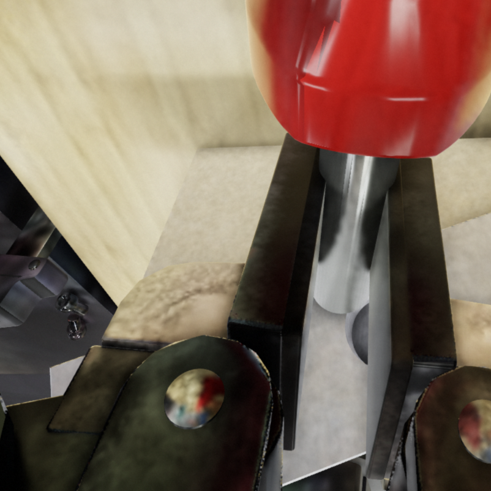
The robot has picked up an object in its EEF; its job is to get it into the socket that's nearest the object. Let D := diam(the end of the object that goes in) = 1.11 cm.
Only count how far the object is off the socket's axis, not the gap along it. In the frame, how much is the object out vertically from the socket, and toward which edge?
6.6 mm, toward the top edge

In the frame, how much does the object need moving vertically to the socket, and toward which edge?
6.6 mm, toward the bottom edge

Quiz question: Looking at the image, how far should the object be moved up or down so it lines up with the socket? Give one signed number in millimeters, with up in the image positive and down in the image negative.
-6.6 mm

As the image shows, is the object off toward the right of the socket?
No

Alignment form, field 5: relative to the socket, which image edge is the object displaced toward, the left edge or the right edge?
Left edge

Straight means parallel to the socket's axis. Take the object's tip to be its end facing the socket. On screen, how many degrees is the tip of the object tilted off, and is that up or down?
19°, down

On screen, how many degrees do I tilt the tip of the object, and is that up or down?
19°, up

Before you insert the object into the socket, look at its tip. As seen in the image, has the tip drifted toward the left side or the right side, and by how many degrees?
The left side, 8 degrees
